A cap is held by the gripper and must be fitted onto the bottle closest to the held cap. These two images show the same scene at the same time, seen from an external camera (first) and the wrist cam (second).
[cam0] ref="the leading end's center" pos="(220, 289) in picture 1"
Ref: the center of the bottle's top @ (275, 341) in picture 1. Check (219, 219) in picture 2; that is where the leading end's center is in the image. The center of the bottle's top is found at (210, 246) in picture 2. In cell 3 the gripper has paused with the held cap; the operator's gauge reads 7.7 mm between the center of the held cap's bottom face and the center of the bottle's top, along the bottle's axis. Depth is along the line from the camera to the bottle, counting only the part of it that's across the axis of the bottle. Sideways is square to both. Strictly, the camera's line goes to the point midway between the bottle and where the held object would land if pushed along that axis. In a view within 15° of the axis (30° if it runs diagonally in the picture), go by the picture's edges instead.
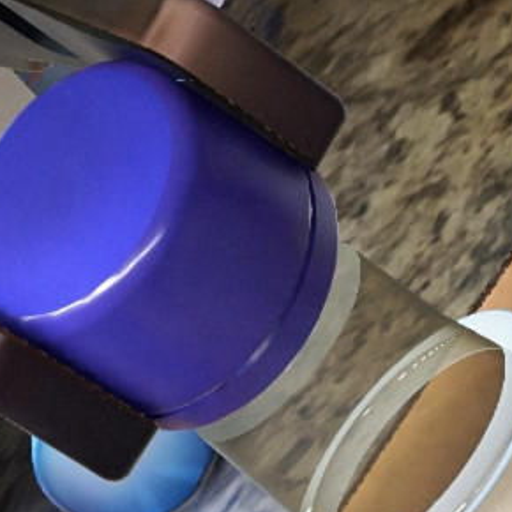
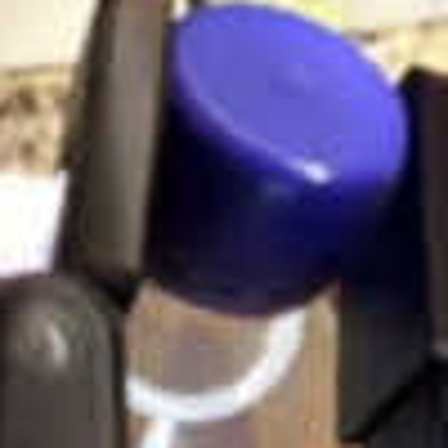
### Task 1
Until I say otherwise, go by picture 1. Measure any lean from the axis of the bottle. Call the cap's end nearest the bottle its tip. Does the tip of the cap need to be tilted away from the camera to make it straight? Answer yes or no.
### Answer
no
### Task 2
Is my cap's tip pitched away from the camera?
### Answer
Yes.
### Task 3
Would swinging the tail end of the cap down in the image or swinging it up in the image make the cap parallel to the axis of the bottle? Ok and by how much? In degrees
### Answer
up, 5°
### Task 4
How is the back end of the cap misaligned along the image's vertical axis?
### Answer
Tilted down
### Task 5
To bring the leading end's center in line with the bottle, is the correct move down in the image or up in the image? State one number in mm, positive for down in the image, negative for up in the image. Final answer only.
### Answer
1
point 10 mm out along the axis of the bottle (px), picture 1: (198, 279)
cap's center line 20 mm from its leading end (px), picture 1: (79, 199)
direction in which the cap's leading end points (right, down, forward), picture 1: [0.60, 0.40, 0.69]
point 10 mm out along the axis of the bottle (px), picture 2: (228, 211)
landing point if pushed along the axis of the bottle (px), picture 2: (206, 245)
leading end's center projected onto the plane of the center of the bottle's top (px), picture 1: (279, 336)
